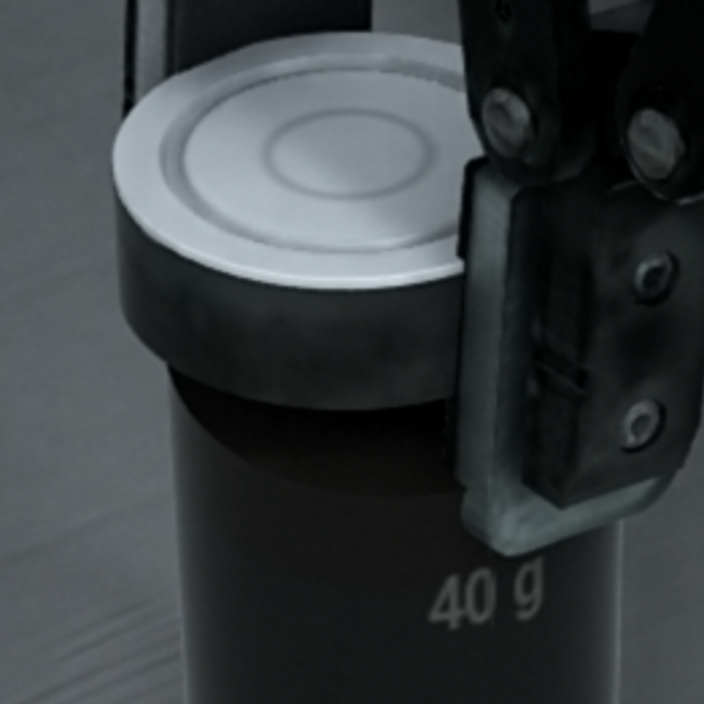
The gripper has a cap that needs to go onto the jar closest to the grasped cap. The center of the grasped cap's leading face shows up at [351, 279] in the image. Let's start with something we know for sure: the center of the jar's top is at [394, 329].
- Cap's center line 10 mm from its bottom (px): [349, 181]
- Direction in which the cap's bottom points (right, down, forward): [-0.01, 0.80, 0.60]
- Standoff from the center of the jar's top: 4 mm
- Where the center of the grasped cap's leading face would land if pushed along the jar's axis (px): [352, 310]
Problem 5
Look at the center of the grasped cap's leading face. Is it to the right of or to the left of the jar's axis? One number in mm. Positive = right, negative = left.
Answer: -4
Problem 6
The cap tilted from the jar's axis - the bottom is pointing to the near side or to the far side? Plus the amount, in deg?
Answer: Near side, 10 degrees
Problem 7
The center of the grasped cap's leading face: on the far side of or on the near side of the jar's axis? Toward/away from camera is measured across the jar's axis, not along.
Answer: Far side
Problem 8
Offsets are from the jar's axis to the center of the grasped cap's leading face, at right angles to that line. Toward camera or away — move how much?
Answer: 3 mm toward the camera.
